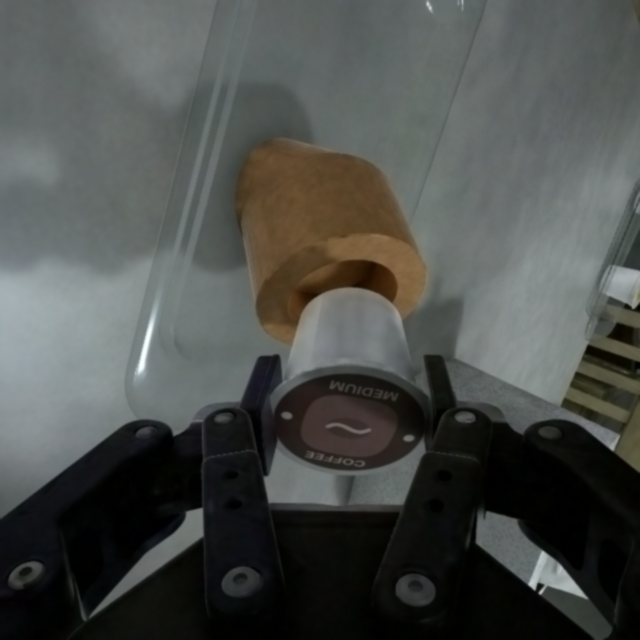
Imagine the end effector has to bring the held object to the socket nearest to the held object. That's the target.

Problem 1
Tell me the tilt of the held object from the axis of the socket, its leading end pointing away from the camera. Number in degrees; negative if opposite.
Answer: 15

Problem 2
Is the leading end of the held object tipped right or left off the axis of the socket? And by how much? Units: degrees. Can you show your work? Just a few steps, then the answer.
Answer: Leading end at [350, 327]
30 mm back along its center line: [349, 391]
If it were straight, that would be at [371, 401]
The difference has a component of 18.8 px left
At about 3.16 px/mm, that's 18.8 / 3.16 = 5.9 mm
Its back end leans asin(5.9 / 30) = 11° that way, so its leading end points right
Answer: Right, 11 degrees

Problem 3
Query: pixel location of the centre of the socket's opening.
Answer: [343, 299]

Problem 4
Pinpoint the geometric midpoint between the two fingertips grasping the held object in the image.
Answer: [349, 378]

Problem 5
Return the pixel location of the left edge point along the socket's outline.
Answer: [289, 315]

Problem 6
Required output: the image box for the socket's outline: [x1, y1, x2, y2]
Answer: [287, 260, 397, 333]

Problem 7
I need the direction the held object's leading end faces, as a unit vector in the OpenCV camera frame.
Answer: [0.05, -0.65, 0.75]

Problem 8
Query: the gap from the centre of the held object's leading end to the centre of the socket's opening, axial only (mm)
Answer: 13.1 mm

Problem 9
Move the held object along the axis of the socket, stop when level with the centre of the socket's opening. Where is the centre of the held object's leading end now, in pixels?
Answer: [341, 299]
